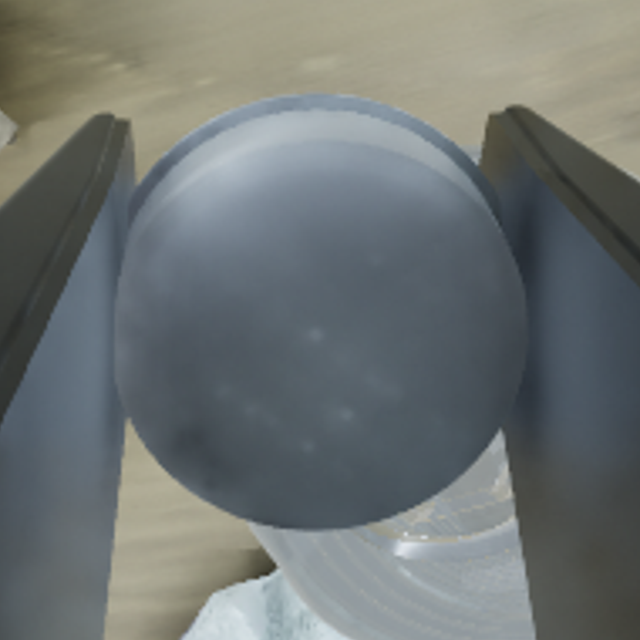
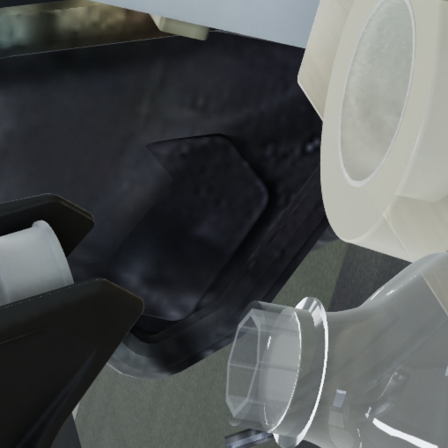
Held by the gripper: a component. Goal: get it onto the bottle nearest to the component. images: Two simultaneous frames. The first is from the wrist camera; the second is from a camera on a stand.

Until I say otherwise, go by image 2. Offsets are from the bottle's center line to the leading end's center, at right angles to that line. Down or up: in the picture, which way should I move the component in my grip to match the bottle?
down

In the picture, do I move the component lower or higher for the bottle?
Move it lower in the picture.

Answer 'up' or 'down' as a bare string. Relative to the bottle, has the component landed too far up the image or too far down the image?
up

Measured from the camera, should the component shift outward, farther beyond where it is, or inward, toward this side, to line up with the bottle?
Outward

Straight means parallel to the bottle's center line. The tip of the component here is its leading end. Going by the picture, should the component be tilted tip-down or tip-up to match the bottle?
tip-down
